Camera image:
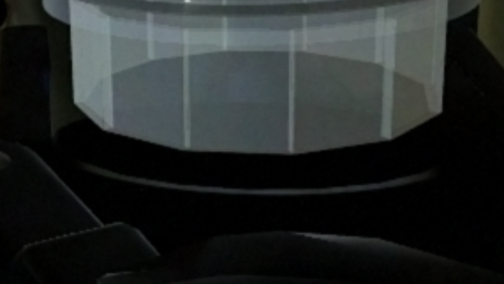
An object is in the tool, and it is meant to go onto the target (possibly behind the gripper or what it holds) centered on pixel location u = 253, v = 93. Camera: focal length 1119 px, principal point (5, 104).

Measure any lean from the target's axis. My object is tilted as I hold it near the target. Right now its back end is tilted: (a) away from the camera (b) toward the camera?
b

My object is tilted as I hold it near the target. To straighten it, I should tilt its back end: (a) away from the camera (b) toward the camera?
a

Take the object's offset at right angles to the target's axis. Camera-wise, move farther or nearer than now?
Farther
